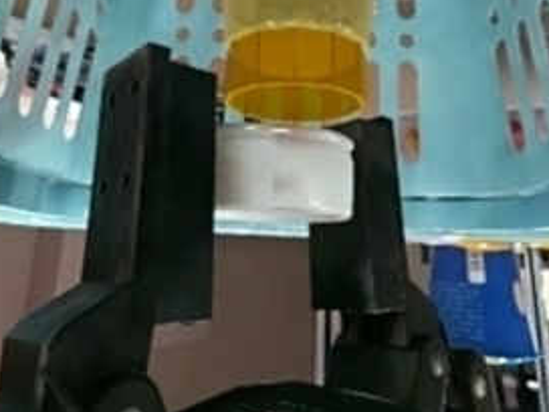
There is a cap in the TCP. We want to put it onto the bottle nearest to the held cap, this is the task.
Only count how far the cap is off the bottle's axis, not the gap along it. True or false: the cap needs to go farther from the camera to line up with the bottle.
False

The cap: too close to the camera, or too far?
Too far

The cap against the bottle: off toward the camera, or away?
away

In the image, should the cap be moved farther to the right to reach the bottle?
Yes

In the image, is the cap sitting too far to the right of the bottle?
No

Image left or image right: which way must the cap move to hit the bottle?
Image right
